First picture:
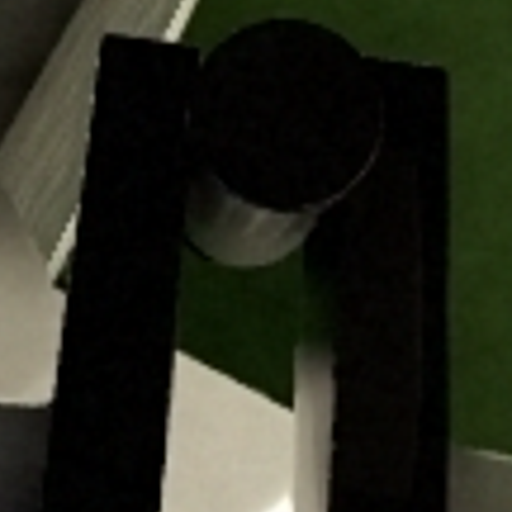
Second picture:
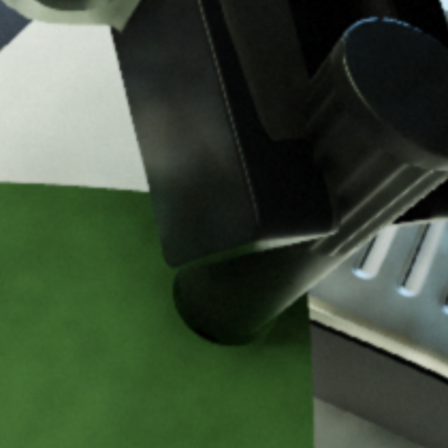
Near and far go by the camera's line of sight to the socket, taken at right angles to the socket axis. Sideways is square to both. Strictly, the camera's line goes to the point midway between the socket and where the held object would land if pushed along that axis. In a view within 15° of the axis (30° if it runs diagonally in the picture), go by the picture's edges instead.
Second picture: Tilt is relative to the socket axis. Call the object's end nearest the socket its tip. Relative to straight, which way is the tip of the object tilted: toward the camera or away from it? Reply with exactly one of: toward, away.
away
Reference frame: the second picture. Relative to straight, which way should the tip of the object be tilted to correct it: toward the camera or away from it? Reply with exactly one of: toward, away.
toward
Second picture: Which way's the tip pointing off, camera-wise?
Away from the camera.
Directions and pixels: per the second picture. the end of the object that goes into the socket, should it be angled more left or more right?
right
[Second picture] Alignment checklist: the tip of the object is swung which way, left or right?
left
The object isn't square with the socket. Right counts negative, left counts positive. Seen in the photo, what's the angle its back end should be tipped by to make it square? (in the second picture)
7°
